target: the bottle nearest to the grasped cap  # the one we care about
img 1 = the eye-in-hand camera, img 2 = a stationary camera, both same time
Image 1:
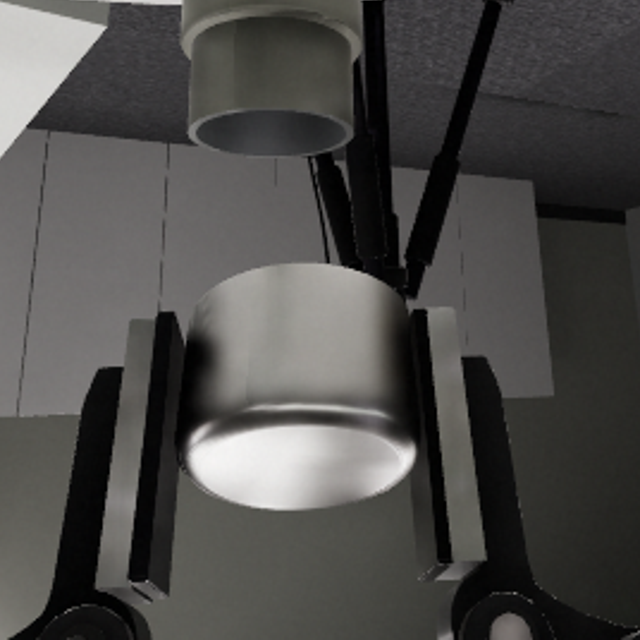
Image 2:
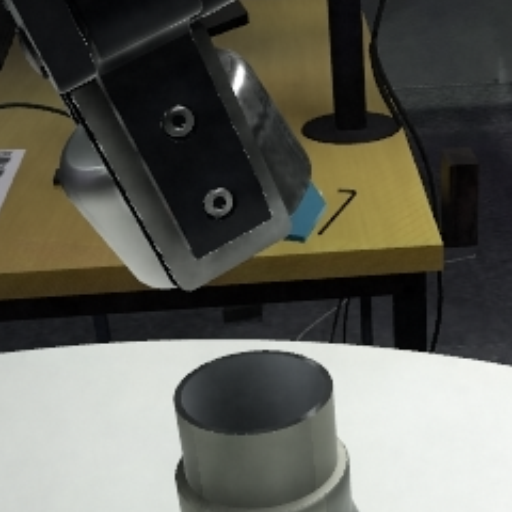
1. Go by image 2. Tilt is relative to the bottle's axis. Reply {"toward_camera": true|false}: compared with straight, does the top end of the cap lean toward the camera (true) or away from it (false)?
{"toward_camera": true}
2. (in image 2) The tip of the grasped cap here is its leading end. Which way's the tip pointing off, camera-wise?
Away from the camera.
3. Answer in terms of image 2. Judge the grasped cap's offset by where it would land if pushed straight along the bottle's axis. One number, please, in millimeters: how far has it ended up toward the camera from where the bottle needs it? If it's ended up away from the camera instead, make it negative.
-5 mm
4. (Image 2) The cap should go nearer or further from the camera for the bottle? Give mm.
Nearer, 5 mm.
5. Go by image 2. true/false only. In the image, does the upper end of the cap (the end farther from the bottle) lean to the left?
true
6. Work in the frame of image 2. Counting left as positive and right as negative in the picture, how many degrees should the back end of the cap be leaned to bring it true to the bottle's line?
-26°
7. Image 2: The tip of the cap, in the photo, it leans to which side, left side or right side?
right
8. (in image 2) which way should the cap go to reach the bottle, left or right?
right
